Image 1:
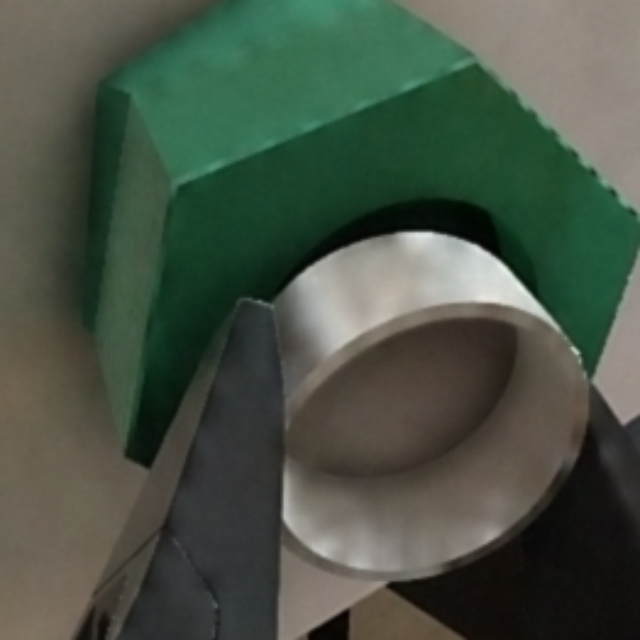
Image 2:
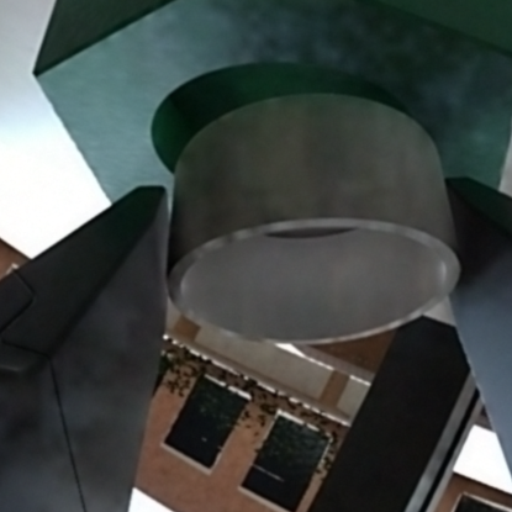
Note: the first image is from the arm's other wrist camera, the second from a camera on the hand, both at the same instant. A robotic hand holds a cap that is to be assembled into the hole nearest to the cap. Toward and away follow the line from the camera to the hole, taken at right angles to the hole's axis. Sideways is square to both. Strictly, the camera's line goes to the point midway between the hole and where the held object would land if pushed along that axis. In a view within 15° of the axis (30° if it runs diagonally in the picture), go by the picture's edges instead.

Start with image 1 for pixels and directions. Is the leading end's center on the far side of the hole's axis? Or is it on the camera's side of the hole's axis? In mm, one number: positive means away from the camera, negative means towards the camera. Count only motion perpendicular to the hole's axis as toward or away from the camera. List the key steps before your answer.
Image 1: leading end at (384, 361), hole at (399, 341)
Image 2: leading end at (307, 169), hole at (285, 149)
Let g be the gap along the axis, d the offset away from image 1's camera, and s the offset to the right in image 1
s ≈ -3.0 mm
In image 1 it looks 0.9 mm out along the axis: 0.62 g + 0.78 d + 0.01 s = 0.9
In image 2 it looks 2.6 mm out along the axis: 0.84 g - 0.33 d + 0.43 s = 2.6
Solving: g = 3.9 mm, d = -1.9 mm
=> -1.9
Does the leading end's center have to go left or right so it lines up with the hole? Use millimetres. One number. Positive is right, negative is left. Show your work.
Leading end at (384, 361), hole at (399, 341)
Gap along the axis ≈ 3.9 mm
Pushed straight in, it lands at (374, 345)
Its miss has a component of 23.2 px left
Scale that way ≈ 7.76 px/mm
Offset = 23.2 / 7.76 = 3.0 mm
=> 3.0
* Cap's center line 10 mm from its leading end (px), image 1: (406, 406)
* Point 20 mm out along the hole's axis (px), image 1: (461, 429)
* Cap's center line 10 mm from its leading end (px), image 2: (310, 230)
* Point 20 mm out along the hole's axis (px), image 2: (276, 273)
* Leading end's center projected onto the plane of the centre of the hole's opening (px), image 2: (308, 147)
